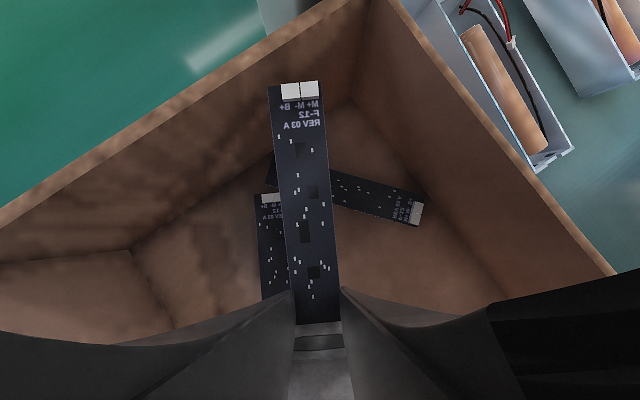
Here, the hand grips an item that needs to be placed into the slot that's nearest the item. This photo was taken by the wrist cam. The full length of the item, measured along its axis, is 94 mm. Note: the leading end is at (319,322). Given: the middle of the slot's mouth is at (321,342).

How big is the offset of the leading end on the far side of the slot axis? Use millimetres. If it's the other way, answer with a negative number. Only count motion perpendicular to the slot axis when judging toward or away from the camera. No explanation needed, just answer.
+8.7
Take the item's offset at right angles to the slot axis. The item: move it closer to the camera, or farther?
Closer
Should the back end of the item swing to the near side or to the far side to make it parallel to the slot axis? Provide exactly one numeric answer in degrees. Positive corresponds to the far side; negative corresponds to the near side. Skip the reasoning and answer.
-4.7
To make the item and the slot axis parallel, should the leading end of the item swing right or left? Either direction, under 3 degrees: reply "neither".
neither
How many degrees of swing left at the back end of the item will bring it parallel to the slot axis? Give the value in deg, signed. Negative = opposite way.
-1.1
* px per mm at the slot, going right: 2.6
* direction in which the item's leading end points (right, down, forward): [0.10, 0.99, 0.13]
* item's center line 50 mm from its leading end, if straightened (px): (309,204)
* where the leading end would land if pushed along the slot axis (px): (319,326)
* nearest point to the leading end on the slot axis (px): (321,338)
